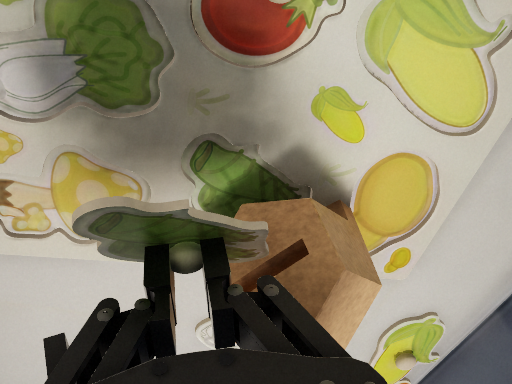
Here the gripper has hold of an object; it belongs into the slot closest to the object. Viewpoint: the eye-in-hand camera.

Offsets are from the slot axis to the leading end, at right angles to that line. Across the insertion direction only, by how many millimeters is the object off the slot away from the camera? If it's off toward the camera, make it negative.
-2.1 mm

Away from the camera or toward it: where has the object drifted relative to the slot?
Toward it

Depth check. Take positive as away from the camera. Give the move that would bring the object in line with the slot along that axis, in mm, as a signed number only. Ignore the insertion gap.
+2.1

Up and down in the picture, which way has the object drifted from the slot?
Up

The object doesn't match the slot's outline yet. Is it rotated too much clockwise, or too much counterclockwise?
It's rotated too much clockwise.

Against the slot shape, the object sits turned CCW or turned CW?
CW

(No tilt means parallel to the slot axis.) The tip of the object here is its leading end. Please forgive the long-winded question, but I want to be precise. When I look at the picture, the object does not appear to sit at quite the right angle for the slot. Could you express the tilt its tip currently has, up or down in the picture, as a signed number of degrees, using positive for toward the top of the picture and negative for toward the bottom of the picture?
+4°
